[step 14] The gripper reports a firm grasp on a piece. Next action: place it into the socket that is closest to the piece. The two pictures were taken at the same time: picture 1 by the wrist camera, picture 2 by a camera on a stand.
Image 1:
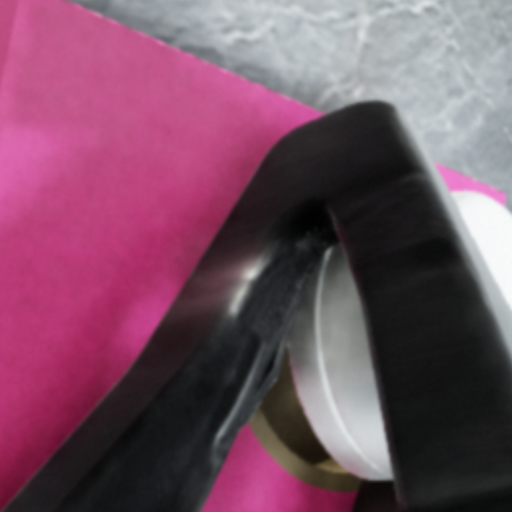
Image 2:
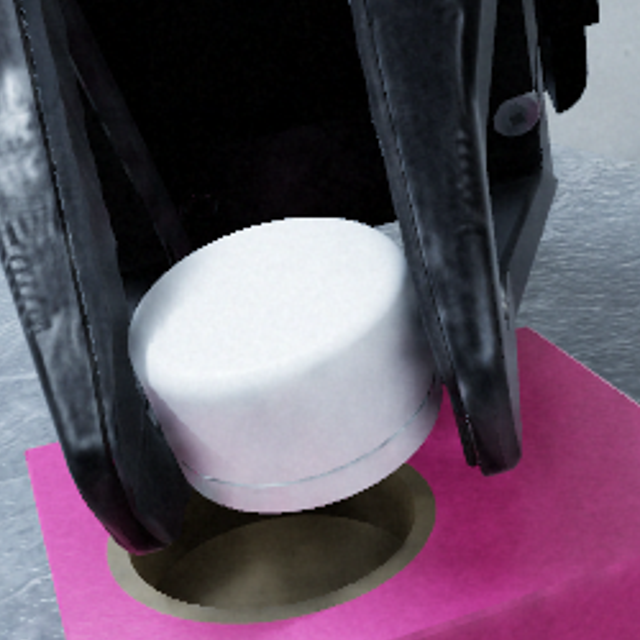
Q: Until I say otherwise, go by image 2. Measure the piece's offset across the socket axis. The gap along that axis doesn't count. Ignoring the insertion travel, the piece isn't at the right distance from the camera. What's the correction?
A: Bring it closer to the camera.

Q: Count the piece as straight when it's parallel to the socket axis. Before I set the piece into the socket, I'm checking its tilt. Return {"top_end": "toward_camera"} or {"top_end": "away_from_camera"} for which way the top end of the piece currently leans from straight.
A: {"top_end": "toward_camera"}

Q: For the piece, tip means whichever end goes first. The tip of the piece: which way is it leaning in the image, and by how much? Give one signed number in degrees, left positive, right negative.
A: -10°

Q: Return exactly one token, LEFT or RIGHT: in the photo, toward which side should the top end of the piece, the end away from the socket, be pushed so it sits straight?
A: RIGHT

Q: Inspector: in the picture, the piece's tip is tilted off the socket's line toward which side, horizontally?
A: Right

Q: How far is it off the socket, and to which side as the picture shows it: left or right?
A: 5.7 mm to the right

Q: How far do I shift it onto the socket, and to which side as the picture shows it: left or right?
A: 5.7 mm to the left
